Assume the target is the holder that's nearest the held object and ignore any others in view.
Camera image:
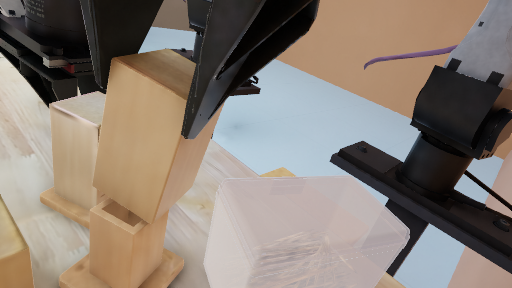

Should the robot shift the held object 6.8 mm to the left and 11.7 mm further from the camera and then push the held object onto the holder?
No. That move goes the wrong way. Swing the held object's rear end 6° to the left and 7° further from the camera, pivoting on its bottom. Turn it 3° clockwise, as seen from its rear end. Move the held object 6.8 mm to the left and 11.7 mm nearer to the camera. Then push it straight on.
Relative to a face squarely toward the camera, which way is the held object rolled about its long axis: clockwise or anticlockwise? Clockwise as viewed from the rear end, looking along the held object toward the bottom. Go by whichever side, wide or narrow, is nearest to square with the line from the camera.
Clockwise
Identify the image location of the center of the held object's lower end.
[146, 185]
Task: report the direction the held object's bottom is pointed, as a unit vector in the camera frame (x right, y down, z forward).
[-0.38, 0.78, 0.49]
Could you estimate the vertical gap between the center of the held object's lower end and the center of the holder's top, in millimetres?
7.0
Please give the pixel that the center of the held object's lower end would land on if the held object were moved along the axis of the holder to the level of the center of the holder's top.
[145, 194]
